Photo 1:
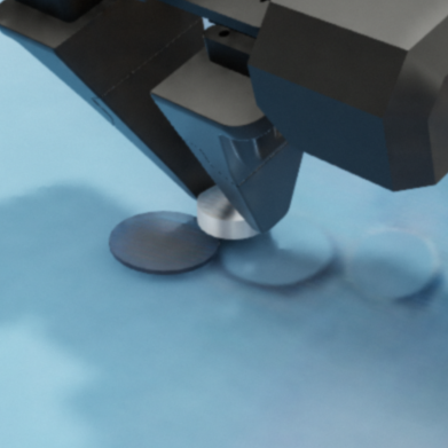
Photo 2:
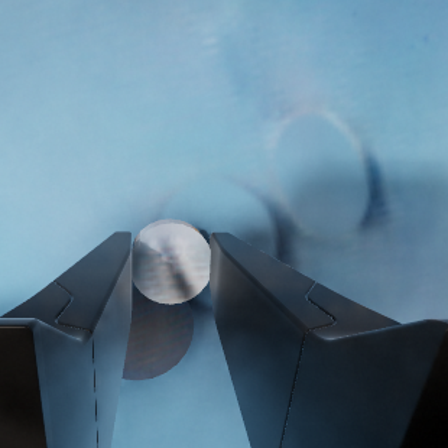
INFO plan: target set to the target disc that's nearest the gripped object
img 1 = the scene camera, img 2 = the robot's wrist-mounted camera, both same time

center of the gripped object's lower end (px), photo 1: (233, 218)
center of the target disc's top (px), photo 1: (164, 239)
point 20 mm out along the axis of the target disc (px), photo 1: (164, 175)
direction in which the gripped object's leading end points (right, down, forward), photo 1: [0.06, 0.84, 0.55]
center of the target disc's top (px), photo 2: (137, 327)
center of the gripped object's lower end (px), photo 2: (169, 258)
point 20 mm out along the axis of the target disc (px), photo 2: (138, 359)
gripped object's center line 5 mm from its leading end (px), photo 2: (170, 263)
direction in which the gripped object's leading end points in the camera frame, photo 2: [-0.02, -0.23, 0.97]
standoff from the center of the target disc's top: 2.1 mm
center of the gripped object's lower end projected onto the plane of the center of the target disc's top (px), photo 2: (168, 256)
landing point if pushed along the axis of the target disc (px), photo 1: (233, 225)
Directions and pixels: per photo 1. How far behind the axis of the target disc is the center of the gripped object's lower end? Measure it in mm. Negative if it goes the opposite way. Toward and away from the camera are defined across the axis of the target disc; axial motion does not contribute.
7.9
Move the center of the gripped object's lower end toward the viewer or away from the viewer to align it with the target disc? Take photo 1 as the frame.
toward
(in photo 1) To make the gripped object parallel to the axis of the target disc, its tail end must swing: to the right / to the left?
right
